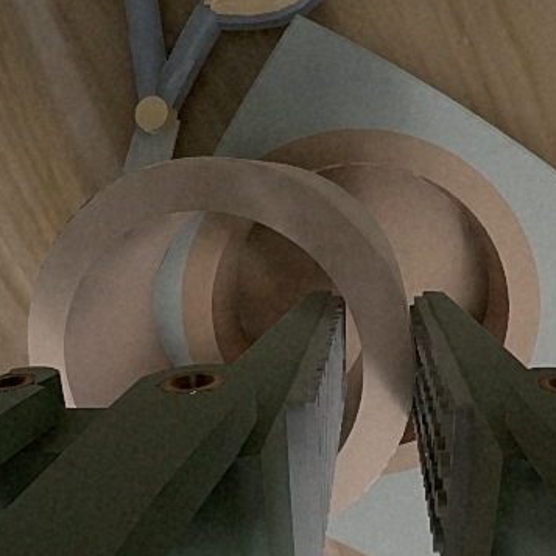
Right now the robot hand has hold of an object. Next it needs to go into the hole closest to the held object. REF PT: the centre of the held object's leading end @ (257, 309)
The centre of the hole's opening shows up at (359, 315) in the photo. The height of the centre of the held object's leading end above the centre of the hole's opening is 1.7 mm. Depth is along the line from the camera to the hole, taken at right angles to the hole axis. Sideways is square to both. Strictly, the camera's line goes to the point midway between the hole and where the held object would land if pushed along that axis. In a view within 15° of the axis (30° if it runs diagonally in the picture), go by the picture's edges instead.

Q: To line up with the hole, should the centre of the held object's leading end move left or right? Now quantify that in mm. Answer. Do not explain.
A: 26 mm right
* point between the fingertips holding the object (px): (377, 346)
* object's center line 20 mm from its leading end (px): (239, 329)
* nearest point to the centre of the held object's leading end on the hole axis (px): (359, 317)
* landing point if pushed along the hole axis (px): (258, 308)
